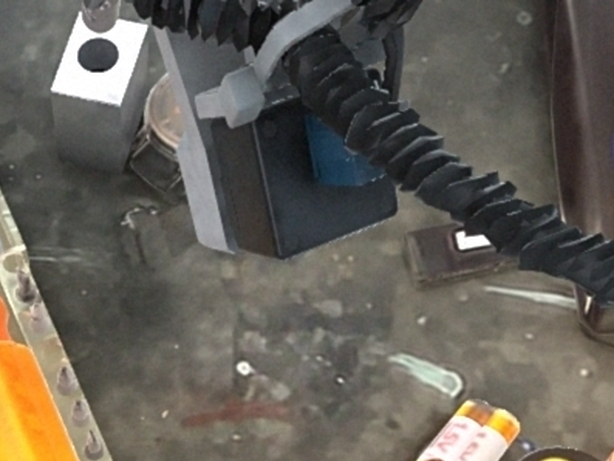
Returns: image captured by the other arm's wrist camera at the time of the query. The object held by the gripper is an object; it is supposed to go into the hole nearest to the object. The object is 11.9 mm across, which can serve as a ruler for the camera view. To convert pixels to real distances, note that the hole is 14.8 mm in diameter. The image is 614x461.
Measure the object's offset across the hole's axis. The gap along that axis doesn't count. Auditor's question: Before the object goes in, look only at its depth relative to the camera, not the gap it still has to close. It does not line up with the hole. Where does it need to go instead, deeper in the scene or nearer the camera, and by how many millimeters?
Deeper in the scene, 2.8 mm
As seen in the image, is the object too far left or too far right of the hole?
Too far right
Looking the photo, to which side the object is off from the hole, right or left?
Right
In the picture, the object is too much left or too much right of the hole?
Too much right
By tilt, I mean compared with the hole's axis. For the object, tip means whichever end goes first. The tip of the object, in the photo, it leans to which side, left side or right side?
left
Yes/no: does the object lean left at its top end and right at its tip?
no
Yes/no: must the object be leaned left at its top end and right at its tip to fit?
yes
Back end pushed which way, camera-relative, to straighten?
Away from the camera.
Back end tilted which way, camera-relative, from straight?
Toward the camera.
